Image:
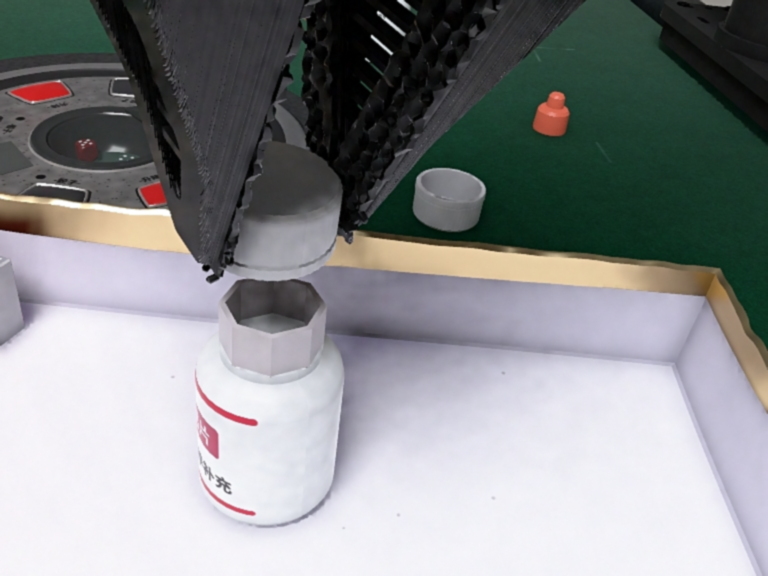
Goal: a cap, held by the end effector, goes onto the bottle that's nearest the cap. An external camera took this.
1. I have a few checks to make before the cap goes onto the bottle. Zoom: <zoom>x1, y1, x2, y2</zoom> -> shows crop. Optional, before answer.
<zoom>80, 150, 370, 440</zoom>
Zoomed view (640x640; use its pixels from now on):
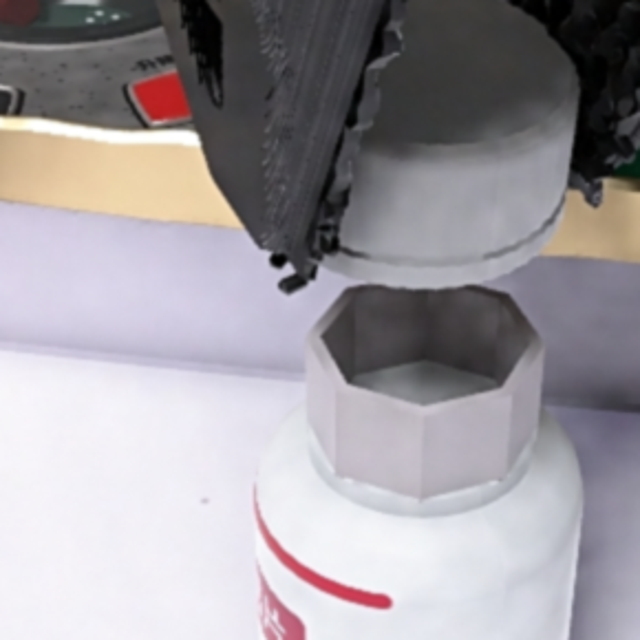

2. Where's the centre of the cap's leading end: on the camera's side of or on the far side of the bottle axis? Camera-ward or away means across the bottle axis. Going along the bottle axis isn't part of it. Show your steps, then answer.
Lower end at (409, 191), bottle at (426, 339)
Gap along the axis ≈ 18.9 mm
Pushed straight on, it lands at (405, 346)
Its miss has a component of 7.6 px towards the camera
Scale that way ≈ 5.89 px/mm
Offset = 7.6 / 5.89 = 1.3 mm
Final answer: camera's side

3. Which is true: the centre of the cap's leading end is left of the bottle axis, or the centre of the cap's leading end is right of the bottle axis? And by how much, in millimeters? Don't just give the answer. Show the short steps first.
Lower end at (409, 191), bottle at (426, 339)
Gap along the axis ≈ 18.9 mm
Pushed straight on, it lands at (405, 346)
Its miss has a component of 20.4 px left
Scale that way ≈ 9.79 px/mm
Offset = 20.4 / 9.79 = 2.1 mm
Final answer: left, 2.1 mm

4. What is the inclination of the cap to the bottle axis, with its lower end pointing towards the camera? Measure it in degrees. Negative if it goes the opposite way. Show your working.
If it were straight, the cap would be seen about 58° from end-on
It's seen about 53° from end-on
Its top leans 58 - 53 = 5° towards the camera, so its lower end points away from the camera
Final answer: -5

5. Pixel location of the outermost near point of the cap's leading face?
(404, 291)

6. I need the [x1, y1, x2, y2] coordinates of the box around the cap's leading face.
[250, 102, 563, 292]

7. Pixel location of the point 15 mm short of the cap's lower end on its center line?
(422, 59)

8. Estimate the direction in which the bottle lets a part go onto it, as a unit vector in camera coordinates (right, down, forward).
[-0.11, 0.81, 0.58]

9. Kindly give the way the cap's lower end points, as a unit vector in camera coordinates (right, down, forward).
[-0.18, 0.75, 0.63]

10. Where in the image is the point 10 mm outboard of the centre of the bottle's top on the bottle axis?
(428, 260)

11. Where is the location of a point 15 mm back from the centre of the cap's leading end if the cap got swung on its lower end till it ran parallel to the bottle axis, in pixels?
(413, 52)

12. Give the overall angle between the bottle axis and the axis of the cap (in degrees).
6 degrees
